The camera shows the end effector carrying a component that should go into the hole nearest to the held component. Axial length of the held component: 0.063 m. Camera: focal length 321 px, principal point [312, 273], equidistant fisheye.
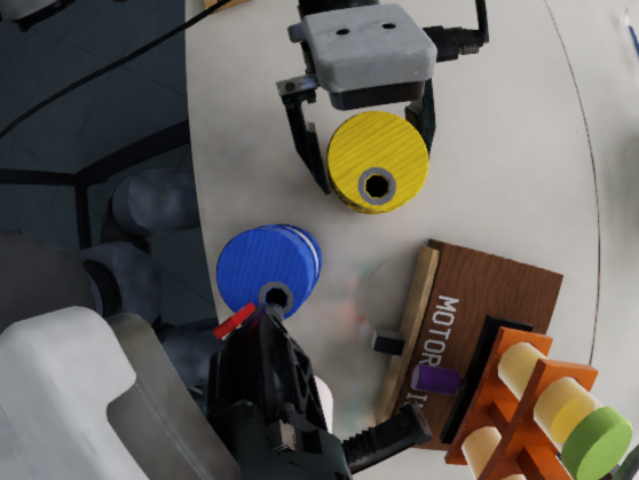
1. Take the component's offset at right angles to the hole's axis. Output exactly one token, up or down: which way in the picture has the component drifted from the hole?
down
